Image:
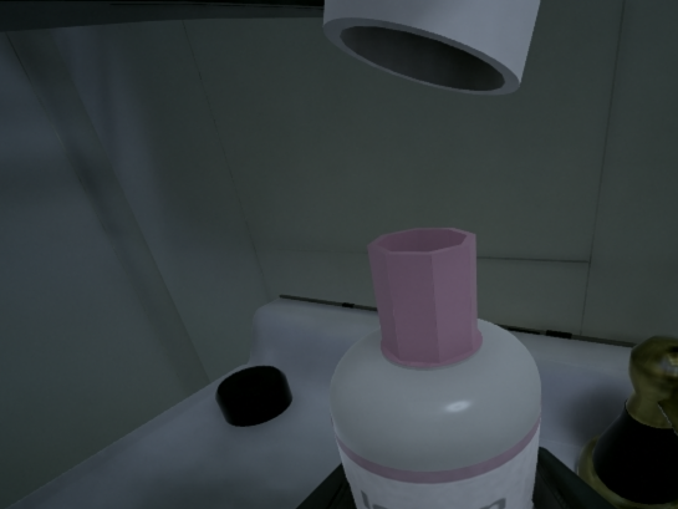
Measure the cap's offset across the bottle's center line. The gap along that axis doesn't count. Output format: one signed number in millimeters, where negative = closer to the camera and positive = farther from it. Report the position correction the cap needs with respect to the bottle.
8.4
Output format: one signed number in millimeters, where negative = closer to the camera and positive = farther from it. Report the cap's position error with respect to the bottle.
-8.4
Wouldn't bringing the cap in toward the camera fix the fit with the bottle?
No
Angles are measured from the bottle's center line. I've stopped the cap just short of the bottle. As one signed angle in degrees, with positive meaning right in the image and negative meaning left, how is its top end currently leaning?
16°
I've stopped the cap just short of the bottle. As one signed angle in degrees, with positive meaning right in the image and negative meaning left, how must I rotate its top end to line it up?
-16°
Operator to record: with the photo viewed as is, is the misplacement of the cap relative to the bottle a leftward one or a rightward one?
Rightward
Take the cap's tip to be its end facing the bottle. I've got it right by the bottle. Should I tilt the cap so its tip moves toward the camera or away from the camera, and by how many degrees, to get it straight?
Tip away from the camera, 5°
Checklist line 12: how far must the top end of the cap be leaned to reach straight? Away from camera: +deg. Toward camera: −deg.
-5°
